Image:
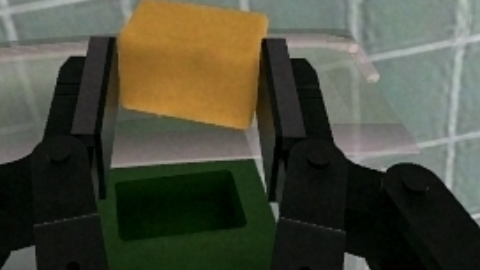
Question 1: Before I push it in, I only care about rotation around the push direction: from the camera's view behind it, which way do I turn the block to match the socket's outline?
Counterclockwise
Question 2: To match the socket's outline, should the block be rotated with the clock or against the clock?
against
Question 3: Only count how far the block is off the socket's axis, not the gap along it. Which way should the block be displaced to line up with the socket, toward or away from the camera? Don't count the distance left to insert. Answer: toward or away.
toward
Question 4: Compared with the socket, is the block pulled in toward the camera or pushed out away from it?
Pushed out
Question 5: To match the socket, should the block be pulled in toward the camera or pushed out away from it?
Pulled in
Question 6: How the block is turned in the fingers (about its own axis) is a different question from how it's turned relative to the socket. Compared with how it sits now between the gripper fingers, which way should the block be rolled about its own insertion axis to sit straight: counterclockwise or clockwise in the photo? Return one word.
counterclockwise
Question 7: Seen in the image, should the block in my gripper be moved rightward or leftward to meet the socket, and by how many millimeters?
Leftward, 5 mm
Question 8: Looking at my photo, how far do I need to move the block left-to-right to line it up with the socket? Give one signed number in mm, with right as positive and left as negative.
-5 mm
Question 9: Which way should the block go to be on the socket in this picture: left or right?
left
